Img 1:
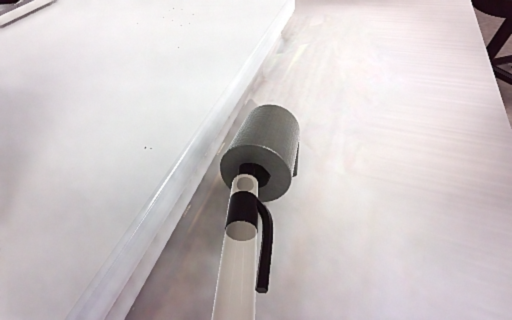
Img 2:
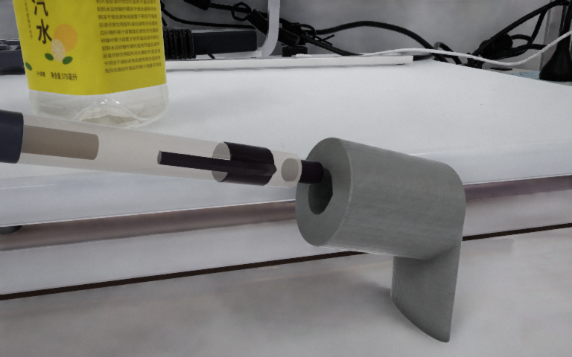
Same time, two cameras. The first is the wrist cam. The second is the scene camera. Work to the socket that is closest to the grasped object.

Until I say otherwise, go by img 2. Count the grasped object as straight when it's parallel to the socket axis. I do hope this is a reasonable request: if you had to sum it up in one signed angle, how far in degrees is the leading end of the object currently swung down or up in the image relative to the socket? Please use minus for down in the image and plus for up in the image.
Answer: +3°

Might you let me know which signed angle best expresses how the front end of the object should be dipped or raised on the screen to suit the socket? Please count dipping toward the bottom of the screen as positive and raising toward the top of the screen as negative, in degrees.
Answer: +3°

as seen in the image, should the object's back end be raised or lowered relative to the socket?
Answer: it should be raised.

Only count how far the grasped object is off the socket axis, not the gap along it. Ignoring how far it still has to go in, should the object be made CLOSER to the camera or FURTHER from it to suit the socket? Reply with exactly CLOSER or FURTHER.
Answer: CLOSER

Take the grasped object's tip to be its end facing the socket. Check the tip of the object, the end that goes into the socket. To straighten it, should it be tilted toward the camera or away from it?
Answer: Toward the camera

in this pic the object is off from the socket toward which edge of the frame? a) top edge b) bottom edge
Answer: a

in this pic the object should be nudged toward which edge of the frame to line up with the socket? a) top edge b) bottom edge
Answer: b

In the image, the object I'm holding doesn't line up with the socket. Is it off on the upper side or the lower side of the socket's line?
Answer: upper
